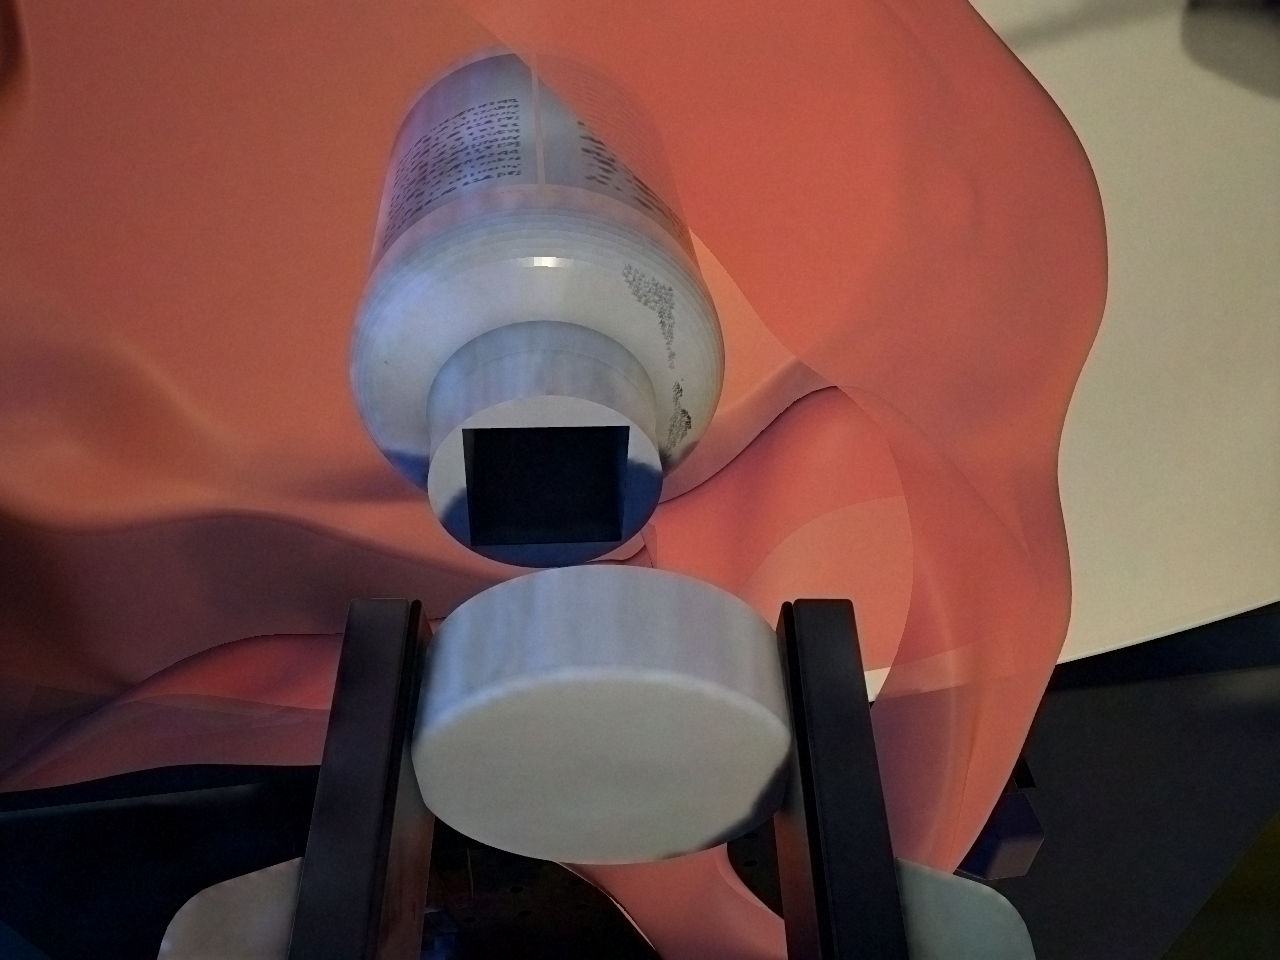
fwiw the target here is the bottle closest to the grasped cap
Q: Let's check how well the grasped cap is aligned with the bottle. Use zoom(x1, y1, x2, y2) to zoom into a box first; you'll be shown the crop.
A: zoom(250, 330, 880, 960)
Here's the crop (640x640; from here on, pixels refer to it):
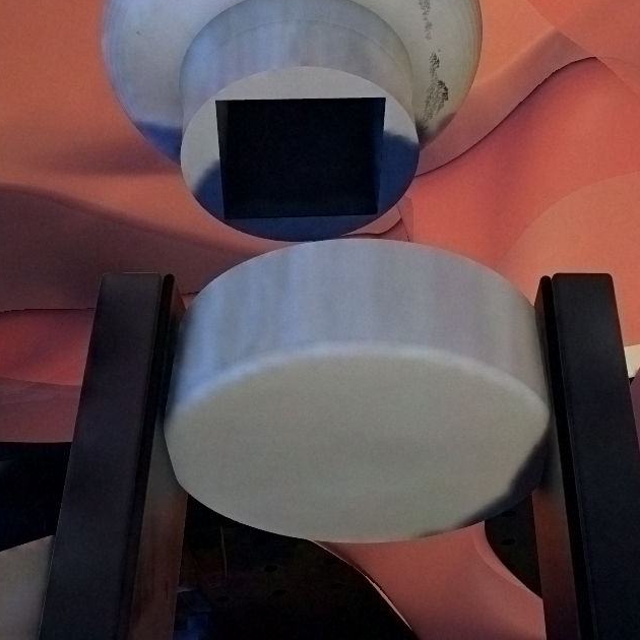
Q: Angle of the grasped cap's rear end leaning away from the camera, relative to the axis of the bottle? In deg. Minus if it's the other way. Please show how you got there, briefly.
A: Leading end at [362, 356]
10 mm back along its center line: [360, 440]
If it were straight, that would be at [369, 438]
The difference has a component of 2.2 px further from the camera
At about 5.36 px/mm, that's 2.2 / 5.36 = 0.4 mm
Its rear end leans asin(0.4 / 10) = 2° that way, so its leading end points nearer to the camera
=> 2
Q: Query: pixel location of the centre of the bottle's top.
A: [301, 161]
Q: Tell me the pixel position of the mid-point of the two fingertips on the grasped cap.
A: [362, 309]
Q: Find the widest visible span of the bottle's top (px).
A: 239 px
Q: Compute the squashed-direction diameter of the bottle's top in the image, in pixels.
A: 173 px
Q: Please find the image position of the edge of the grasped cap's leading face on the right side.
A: [543, 354]
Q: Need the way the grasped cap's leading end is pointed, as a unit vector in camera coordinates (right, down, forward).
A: [-0.01, -0.71, 0.71]
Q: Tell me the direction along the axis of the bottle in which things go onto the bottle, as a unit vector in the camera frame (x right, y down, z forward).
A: [-0.10, -0.67, 0.73]
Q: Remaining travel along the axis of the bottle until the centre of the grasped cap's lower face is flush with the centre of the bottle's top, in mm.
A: 31.3 mm
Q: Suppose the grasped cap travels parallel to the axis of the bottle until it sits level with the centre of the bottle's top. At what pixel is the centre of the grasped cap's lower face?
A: [344, 159]
